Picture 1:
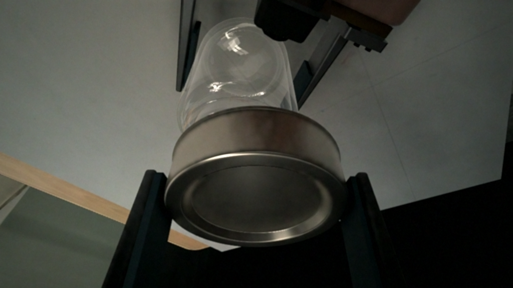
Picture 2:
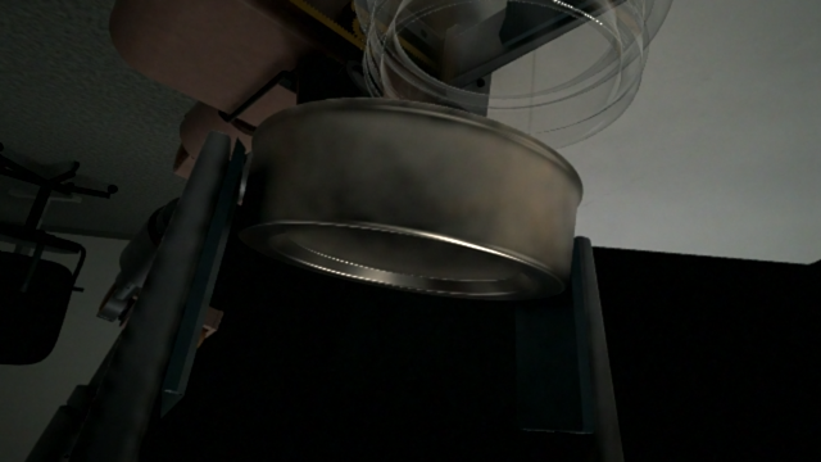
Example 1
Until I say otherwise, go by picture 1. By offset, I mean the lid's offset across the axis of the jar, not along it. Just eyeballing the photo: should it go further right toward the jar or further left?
It should go further left.
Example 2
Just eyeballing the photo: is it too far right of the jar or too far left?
It's too far right.
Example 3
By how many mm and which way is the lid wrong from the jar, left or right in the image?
10.4 mm right
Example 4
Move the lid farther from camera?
Yes
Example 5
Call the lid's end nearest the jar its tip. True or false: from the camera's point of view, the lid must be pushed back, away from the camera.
True
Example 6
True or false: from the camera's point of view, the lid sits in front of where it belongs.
True
